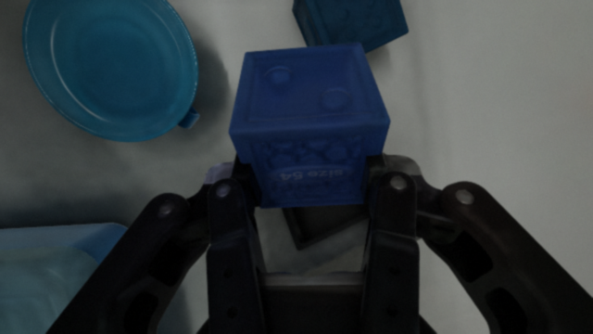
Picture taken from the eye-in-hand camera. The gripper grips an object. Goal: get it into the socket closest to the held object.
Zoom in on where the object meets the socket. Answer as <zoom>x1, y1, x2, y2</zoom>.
<zoom>160, 0, 440, 280</zoom>
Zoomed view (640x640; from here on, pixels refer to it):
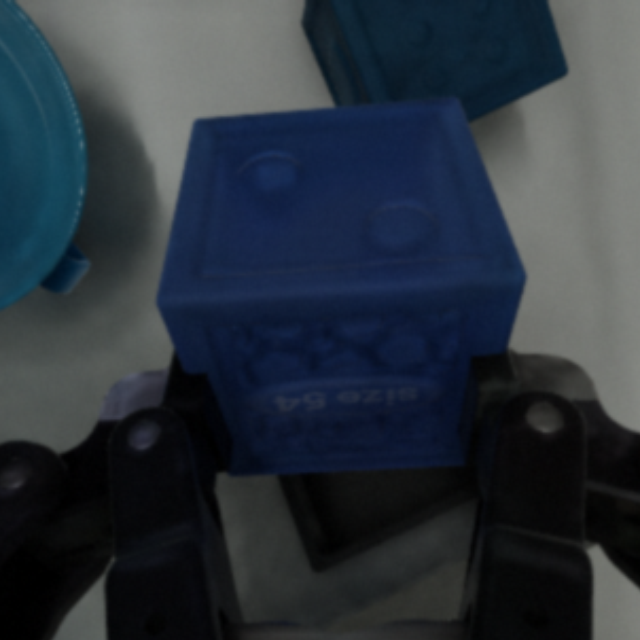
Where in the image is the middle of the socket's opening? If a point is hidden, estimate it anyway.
(379,422)
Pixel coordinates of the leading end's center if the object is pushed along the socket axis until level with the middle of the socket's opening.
(361,417)
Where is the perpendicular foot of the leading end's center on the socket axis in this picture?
(361,381)
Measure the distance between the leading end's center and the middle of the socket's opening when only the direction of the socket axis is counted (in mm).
18
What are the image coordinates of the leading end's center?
(342,376)
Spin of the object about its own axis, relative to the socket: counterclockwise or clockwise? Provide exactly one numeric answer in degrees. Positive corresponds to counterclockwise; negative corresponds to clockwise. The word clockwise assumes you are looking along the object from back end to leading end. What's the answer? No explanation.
-19
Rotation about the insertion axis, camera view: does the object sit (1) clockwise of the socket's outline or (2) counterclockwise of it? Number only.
1
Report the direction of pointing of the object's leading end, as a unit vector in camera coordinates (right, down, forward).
[0.08, 0.62, 0.78]
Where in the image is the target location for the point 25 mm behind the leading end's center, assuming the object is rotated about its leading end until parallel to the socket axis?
(310,305)
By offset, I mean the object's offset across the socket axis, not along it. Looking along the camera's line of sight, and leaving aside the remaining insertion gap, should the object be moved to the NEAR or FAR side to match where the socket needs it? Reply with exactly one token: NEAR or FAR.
NEAR
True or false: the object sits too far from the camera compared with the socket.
True
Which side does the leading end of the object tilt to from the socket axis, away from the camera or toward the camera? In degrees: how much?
4° away
